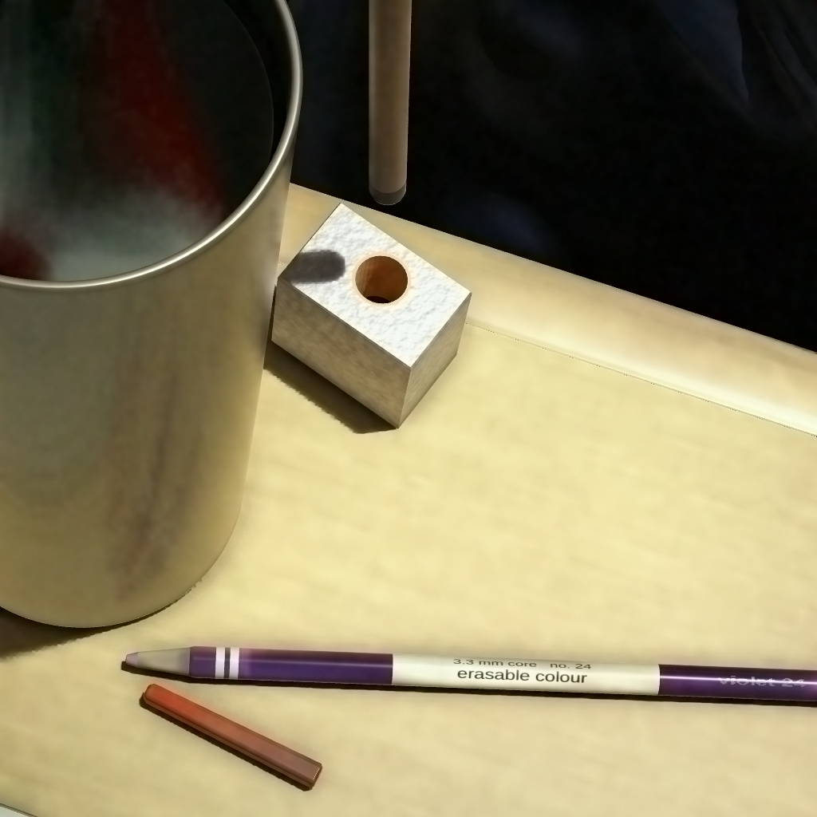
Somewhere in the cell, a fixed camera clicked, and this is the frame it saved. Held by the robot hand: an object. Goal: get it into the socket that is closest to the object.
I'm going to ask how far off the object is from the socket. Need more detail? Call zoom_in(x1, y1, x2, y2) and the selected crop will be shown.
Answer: zoom_in(250, 70, 490, 310)
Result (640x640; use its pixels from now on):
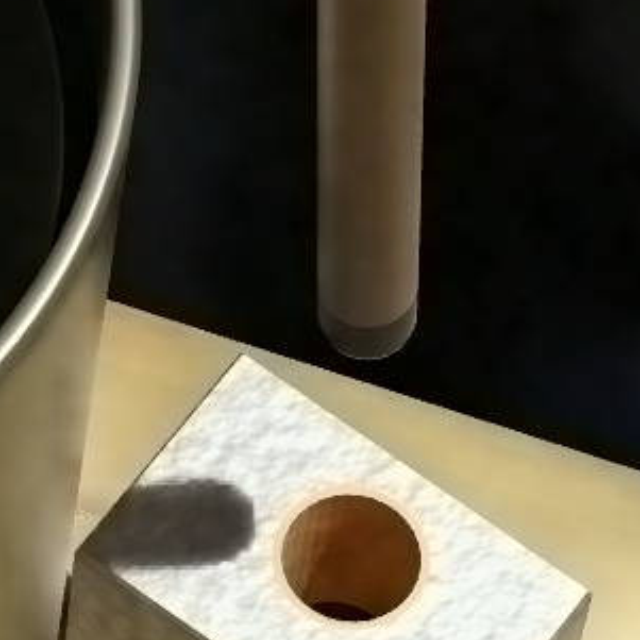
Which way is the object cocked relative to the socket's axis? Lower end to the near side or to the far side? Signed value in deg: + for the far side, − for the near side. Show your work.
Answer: If it were straight, the object would be seen about 27° from end-on
It's seen about 26° from end-on
Its top leans 27 - 26 = 1° to the near side, so its lower end points to the far side
Answer: 1
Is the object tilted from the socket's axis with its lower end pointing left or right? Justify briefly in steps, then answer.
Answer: Lower end at (367, 320)
30 mm back along its center line: (369, 146)
If it were straight, that would be at (398, 141)
The difference has a component of 26.9 px left
At about 13.28 px/mm, that's 26.9 / 13.28 = 2.0 mm
Its top leans asin(2.0 / 30) = 4° that way, so its lower end points right
Answer: right
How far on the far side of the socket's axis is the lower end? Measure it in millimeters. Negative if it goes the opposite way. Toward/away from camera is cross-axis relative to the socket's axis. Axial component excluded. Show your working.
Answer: Lower end at (367, 320), socket at (351, 557)
Gap along the axis ≈ 35.6 mm
Pushed straight in, it lands at (334, 512)
Its miss has a component of 42.2 px to the far side
Scale that way ≈ 10.86 px/mm
Offset = 42.2 / 10.86 = 3.9 mm
Answer: 3.9
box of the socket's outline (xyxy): [281, 494, 421, 621]
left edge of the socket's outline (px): (281, 545)
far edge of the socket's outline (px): (362, 495)
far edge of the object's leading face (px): (375, 275)
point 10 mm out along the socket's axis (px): (360, 506)
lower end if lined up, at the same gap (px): (385, 367)
